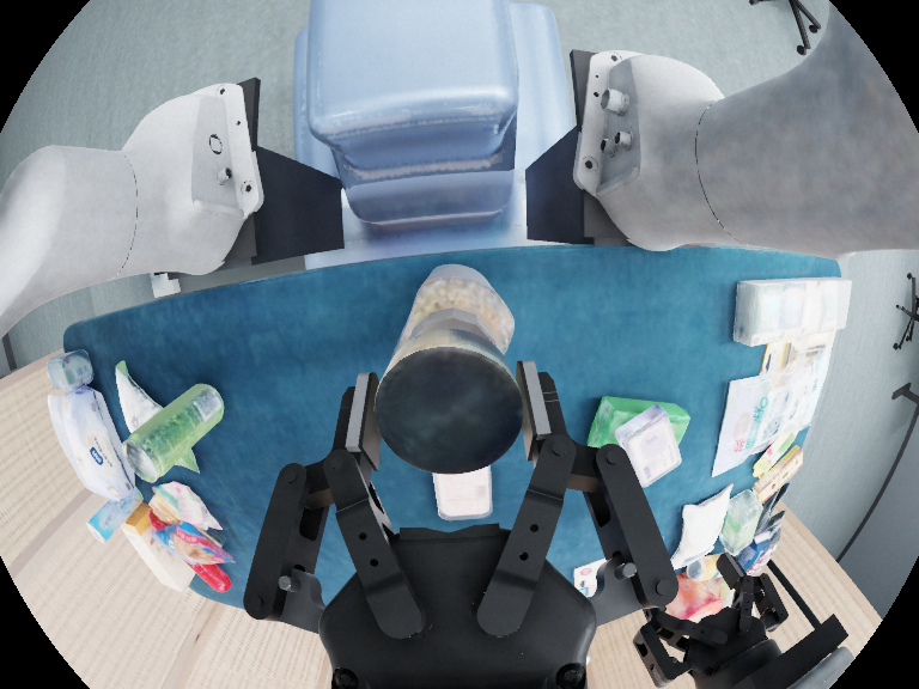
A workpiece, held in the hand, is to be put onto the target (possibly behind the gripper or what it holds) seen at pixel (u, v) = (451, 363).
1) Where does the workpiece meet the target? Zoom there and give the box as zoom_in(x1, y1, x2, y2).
zoom_in(340, 240, 570, 470)
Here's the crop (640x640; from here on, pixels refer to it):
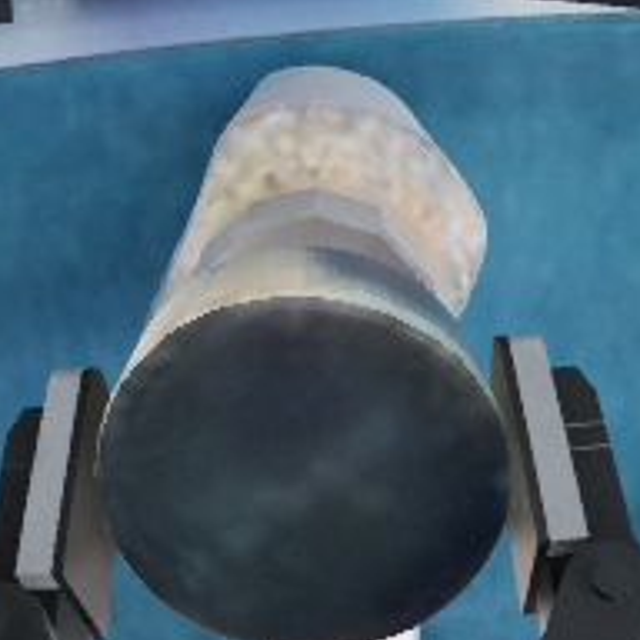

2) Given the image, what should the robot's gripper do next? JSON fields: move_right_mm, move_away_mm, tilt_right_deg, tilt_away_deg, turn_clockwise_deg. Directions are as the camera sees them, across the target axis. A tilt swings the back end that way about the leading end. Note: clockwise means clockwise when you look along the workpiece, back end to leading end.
{"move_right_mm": 0.4, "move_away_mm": 0.5, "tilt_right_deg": 0, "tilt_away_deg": 0, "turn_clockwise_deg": 0}

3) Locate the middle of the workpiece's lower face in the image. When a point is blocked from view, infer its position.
(305, 421)

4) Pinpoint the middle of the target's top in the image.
(309, 341)

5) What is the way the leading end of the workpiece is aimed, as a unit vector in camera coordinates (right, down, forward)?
[-0.01, -0.31, 0.95]

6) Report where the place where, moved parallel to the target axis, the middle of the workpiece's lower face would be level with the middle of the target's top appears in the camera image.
(307, 339)

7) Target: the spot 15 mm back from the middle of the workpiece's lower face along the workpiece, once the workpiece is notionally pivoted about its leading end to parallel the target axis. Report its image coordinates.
(303, 463)
